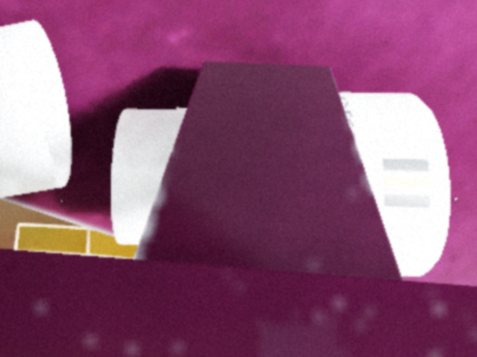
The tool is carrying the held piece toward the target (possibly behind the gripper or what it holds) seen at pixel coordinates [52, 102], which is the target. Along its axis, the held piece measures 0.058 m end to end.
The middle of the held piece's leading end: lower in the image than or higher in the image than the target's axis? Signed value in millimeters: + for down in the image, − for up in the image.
16.1

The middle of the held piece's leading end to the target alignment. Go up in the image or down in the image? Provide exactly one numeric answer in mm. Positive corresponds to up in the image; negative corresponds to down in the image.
16.1

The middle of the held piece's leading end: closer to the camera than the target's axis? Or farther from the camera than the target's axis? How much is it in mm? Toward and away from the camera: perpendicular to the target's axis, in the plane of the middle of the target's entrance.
8.5 mm farther

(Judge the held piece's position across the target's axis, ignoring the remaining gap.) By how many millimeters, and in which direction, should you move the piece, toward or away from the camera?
8.5 mm toward the camera

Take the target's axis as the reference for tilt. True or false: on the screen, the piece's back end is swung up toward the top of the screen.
False

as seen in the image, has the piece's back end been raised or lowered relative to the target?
it's been lowered.

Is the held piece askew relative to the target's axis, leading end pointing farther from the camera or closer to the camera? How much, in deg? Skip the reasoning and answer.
4° farther

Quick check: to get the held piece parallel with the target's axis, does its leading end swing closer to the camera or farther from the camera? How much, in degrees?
4° closer
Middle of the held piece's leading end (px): [122, 175]
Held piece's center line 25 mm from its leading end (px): [249, 178]
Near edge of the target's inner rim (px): [36, 99]
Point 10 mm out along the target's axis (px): [106, 92]
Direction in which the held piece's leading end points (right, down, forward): [-1.00, -0.01, 0.05]

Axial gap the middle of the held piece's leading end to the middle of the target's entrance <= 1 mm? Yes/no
No
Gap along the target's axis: 9.3 mm
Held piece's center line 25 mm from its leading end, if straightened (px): [246, 150]
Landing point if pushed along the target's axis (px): [75, 184]
